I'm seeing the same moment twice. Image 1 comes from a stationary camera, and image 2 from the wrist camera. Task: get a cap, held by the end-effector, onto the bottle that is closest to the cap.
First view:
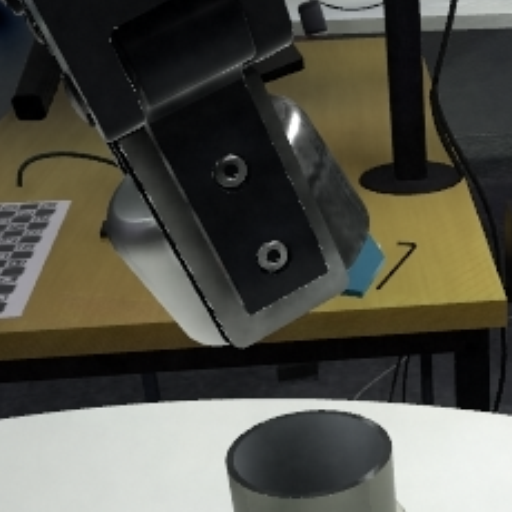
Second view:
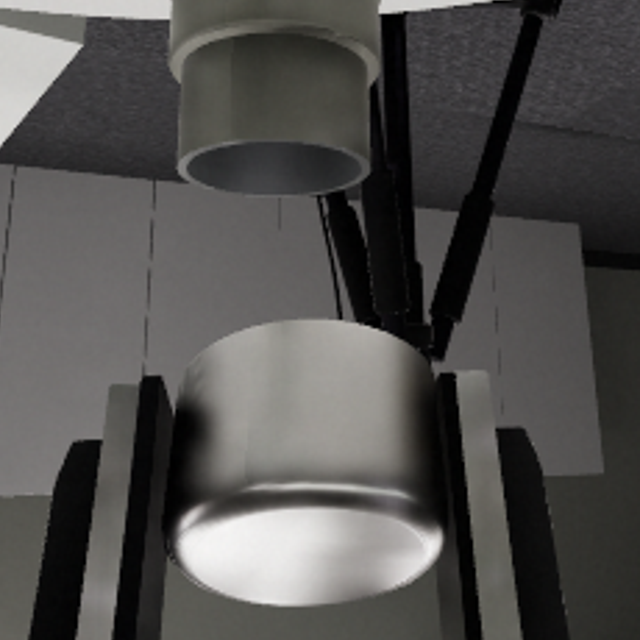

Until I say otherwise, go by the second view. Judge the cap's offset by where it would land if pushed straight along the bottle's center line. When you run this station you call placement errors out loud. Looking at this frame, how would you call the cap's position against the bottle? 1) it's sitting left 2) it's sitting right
2
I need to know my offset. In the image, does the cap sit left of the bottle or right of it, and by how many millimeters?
Right of it, 5.6 mm
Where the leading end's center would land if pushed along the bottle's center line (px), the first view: [298, 437]
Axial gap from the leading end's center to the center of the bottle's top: 35.1 mm
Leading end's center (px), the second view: [308, 387]
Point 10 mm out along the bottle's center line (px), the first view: [304, 405]
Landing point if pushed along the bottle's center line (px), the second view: [308, 170]
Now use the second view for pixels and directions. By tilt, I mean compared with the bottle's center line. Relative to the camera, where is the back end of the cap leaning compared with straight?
Toward the camera
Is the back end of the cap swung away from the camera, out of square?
No
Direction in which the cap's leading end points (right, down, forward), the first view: [0.45, 0.66, 0.61]
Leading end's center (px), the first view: [278, 272]
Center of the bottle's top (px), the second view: [275, 171]
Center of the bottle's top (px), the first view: [309, 450]
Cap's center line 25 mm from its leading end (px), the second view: [309, 551]
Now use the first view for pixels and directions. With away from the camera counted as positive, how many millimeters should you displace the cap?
-5.3 mm
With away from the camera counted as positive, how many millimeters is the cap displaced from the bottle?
5.3 mm
